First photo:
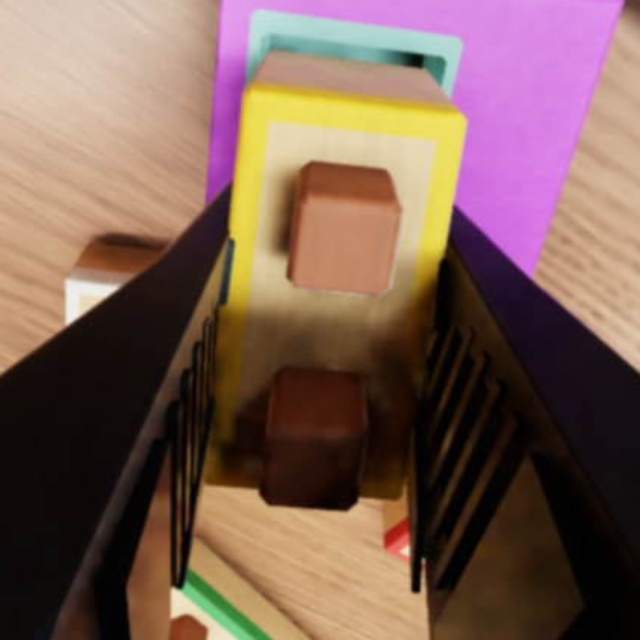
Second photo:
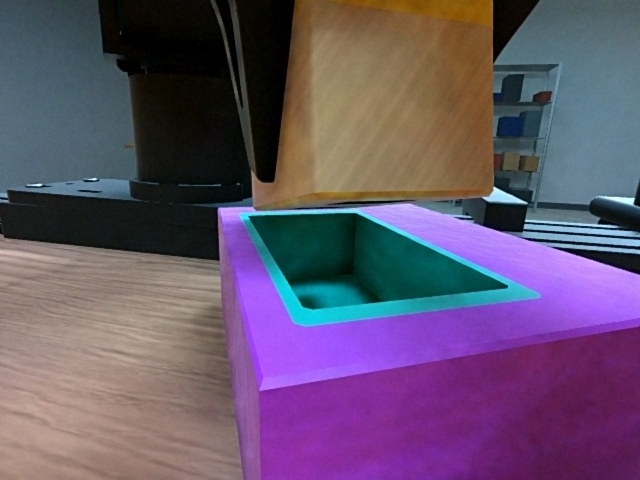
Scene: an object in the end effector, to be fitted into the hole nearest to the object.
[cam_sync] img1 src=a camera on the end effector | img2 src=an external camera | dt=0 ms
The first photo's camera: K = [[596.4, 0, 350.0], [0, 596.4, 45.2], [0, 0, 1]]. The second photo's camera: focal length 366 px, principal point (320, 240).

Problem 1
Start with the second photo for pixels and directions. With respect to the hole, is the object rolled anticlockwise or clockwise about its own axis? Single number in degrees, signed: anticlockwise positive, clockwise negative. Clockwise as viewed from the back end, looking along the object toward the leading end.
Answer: 1
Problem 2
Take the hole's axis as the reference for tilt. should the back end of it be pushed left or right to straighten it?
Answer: right
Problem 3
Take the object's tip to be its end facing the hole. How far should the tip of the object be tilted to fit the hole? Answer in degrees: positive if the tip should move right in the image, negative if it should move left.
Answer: -4°
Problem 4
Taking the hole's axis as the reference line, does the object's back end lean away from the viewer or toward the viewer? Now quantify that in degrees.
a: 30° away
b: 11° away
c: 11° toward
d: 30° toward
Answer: b
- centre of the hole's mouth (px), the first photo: (331, 192)
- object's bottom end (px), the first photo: (328, 214)
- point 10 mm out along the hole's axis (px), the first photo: (330, 223)
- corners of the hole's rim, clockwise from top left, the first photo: (262, 31), (448, 57), (387, 322), (233, 306)
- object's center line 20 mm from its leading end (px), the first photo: (328, 268)
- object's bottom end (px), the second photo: (339, 206)
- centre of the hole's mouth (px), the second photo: (340, 240)
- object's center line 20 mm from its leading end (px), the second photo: (336, 118)
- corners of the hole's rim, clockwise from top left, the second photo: (247, 215), (355, 212), (513, 287), (304, 310)
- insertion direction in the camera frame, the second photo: [-0.03, 0.97, 0.26]
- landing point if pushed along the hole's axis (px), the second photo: (337, 240)
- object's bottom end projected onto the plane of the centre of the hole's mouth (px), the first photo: (329, 189)
